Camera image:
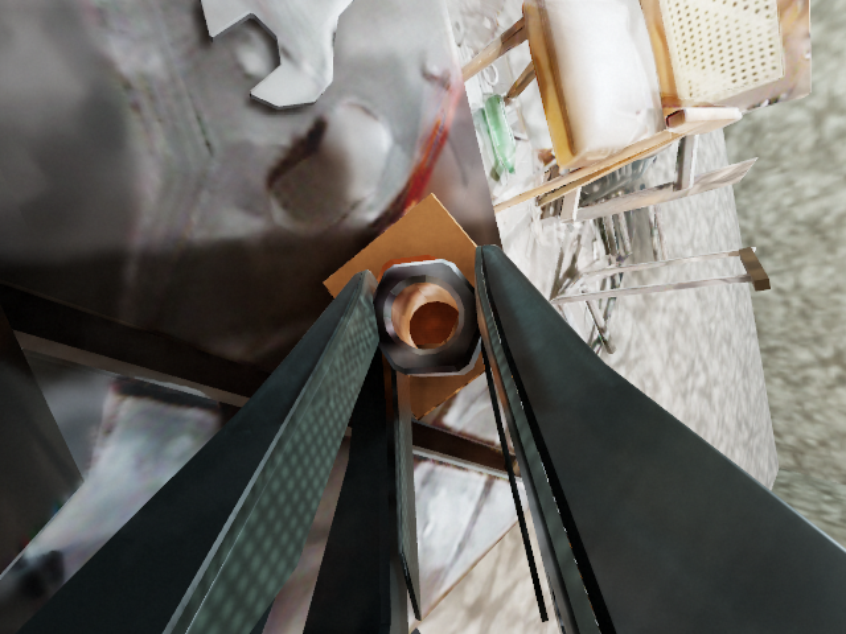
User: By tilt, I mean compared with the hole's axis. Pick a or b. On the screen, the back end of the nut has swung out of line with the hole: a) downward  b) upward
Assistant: b

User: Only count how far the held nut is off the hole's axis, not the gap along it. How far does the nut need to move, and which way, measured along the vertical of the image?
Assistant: 8.0 mm toward the top

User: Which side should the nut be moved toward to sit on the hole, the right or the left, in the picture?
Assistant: left
